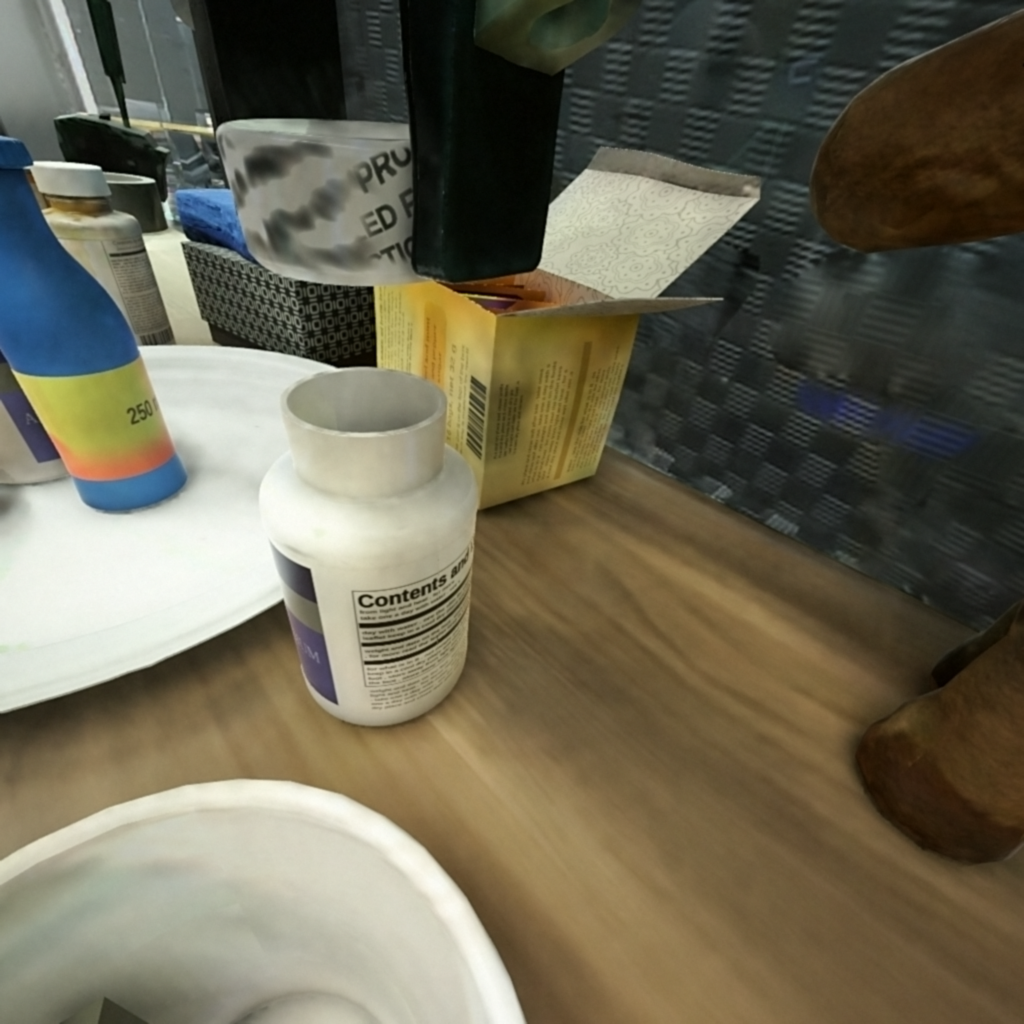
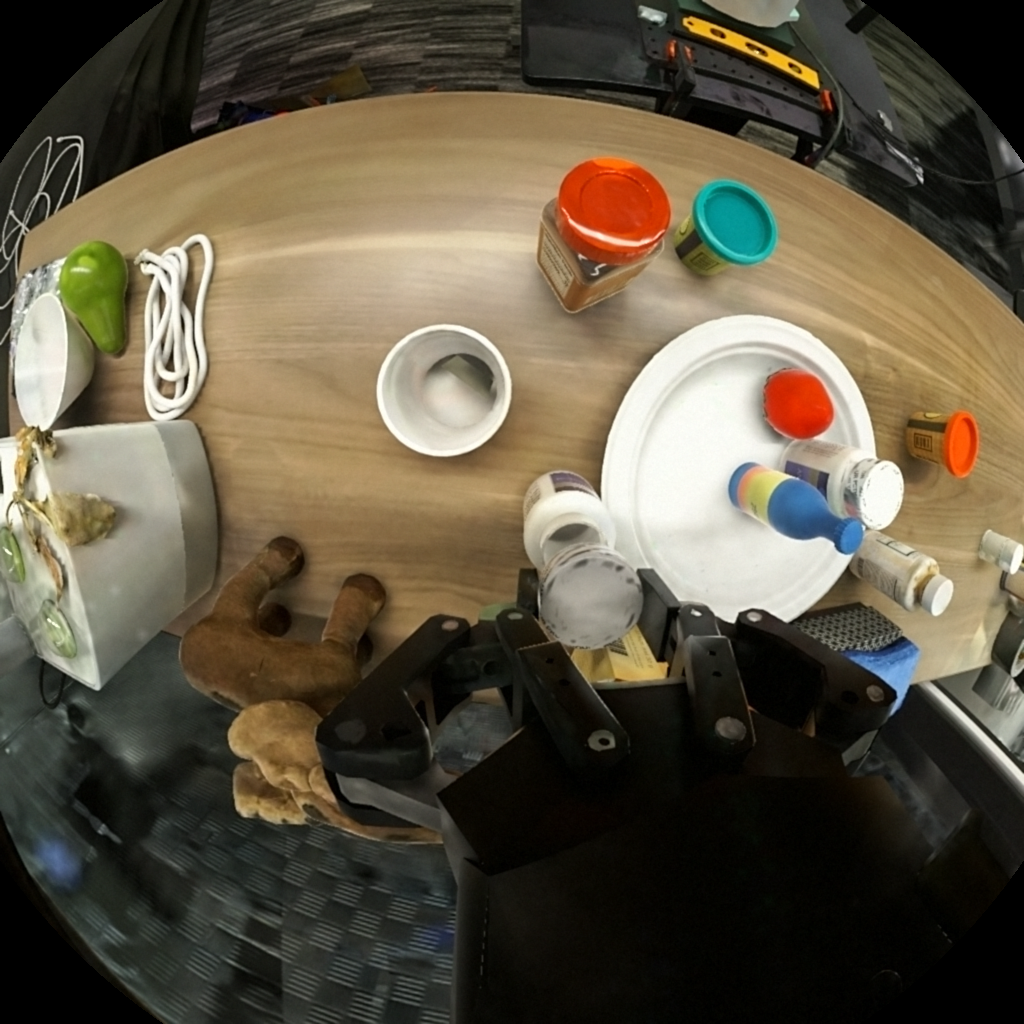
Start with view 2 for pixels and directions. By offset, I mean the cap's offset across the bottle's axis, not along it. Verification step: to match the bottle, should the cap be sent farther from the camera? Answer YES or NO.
NO
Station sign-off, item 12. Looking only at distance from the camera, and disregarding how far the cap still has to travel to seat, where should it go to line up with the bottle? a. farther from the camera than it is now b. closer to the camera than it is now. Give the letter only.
b
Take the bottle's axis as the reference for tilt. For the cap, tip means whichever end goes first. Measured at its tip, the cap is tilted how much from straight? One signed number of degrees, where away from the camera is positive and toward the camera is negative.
+4.7°
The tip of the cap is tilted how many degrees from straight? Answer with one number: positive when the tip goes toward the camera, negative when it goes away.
-4.7°
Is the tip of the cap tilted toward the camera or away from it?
away
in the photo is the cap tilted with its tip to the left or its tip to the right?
left
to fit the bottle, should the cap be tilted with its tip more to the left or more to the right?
right
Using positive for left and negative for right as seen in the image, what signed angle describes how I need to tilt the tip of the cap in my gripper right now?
-1.6°
